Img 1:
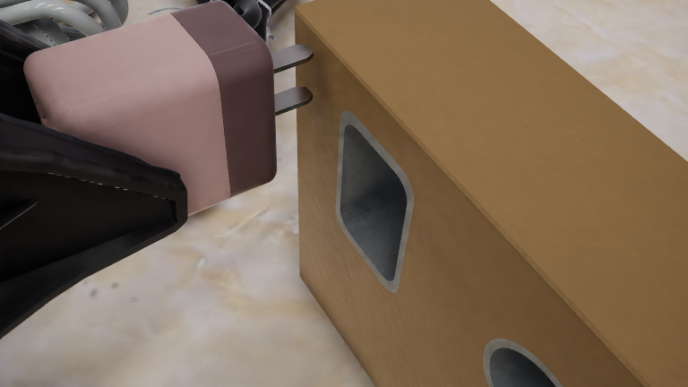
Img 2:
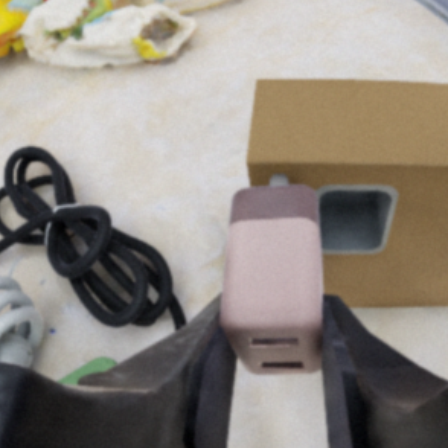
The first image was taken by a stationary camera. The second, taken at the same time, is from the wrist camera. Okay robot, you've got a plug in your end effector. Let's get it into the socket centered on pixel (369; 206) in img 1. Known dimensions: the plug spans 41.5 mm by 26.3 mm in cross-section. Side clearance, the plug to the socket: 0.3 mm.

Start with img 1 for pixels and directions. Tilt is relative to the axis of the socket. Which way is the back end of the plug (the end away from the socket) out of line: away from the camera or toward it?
Toward it

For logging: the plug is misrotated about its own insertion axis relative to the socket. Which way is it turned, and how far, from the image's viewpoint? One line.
counterclockwise 4 degrees

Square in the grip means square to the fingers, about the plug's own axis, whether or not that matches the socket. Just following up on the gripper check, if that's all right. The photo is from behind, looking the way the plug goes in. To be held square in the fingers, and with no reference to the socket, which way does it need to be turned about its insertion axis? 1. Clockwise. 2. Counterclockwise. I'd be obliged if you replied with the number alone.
1

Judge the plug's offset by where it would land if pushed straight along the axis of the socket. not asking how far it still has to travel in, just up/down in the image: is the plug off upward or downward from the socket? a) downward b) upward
b
